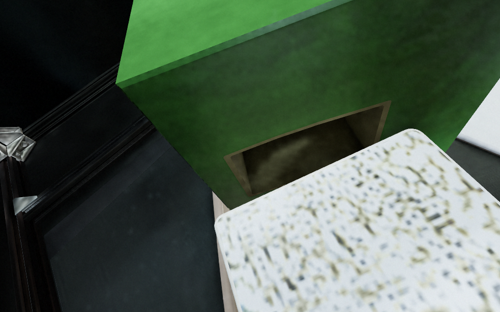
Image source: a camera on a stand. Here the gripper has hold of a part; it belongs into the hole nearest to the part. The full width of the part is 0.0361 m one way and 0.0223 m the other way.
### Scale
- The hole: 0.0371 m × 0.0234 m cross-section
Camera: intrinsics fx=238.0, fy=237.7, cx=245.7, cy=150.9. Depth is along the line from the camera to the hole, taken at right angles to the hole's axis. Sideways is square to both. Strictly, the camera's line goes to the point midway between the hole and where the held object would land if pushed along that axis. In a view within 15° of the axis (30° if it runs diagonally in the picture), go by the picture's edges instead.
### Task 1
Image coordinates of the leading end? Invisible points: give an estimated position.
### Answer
x=313, y=196
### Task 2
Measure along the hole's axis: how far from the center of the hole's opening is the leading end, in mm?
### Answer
15 mm
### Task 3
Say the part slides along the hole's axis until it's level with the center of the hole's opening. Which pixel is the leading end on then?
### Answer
x=289, y=137
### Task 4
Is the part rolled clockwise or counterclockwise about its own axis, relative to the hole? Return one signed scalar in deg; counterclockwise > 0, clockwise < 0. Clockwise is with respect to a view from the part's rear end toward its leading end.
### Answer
-1
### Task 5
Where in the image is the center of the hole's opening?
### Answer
x=307, y=156
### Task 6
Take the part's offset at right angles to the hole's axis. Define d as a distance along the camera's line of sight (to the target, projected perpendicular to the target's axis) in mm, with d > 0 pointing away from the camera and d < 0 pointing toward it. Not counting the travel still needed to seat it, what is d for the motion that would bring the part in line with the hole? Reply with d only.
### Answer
11
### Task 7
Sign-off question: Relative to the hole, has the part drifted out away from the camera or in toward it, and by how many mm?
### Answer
In toward the camera, 11 mm
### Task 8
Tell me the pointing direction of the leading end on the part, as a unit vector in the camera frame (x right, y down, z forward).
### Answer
[-0.34, -0.74, 0.58]
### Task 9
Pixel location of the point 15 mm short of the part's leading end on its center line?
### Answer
x=361, y=275
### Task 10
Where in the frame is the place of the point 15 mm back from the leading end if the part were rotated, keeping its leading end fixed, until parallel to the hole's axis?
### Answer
x=348, y=279
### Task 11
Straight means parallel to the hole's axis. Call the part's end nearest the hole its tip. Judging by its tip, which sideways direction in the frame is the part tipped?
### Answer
Left
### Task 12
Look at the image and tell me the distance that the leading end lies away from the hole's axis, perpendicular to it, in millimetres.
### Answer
11 mm
